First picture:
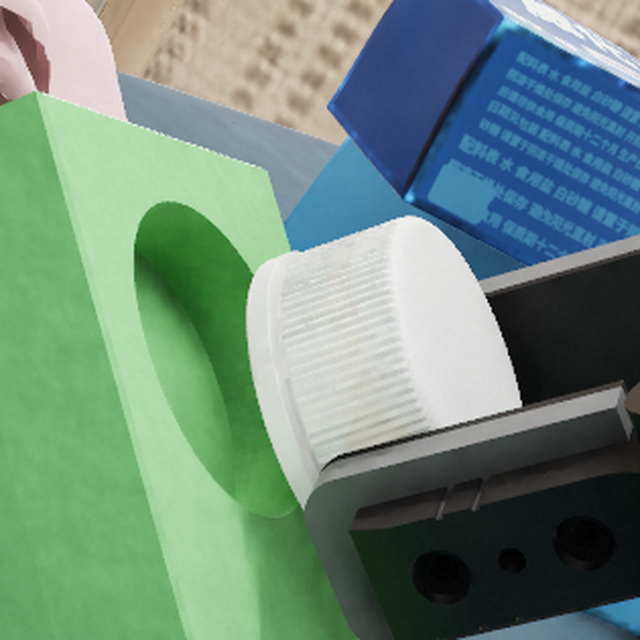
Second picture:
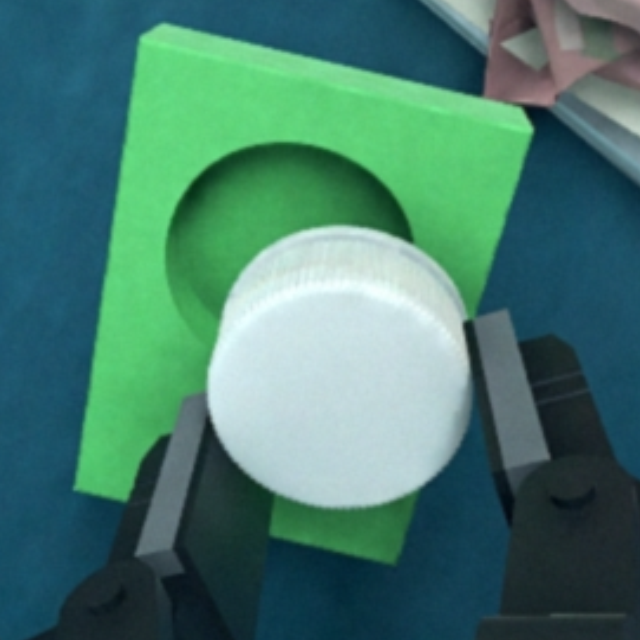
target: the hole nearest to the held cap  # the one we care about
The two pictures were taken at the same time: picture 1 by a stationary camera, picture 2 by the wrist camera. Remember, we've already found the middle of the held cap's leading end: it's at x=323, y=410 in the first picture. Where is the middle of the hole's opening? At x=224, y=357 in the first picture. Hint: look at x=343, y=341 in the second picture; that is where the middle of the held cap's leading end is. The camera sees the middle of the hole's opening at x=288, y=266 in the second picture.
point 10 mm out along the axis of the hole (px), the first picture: x=299, y=328
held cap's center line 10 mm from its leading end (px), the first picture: x=399, y=384
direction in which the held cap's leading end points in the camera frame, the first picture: [-0.86, 0.32, 0.39]
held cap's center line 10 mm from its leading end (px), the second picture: x=340, y=374
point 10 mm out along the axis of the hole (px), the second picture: x=281, y=291
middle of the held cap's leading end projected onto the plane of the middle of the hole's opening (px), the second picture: x=345, y=325
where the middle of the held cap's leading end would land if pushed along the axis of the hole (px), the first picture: x=282, y=426

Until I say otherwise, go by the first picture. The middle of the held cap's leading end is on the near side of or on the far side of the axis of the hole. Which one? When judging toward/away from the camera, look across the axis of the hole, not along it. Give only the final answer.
far side

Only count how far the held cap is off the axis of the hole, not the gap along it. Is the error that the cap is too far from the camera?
Yes

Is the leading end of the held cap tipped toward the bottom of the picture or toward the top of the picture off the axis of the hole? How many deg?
2 deg up

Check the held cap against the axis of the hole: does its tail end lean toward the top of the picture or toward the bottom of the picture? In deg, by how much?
2 deg down

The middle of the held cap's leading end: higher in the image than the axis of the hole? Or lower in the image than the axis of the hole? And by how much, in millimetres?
9.9 mm lower

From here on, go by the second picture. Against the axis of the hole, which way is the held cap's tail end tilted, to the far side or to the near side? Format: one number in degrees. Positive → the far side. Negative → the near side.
2

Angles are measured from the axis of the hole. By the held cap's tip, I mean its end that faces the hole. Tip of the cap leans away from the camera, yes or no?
No
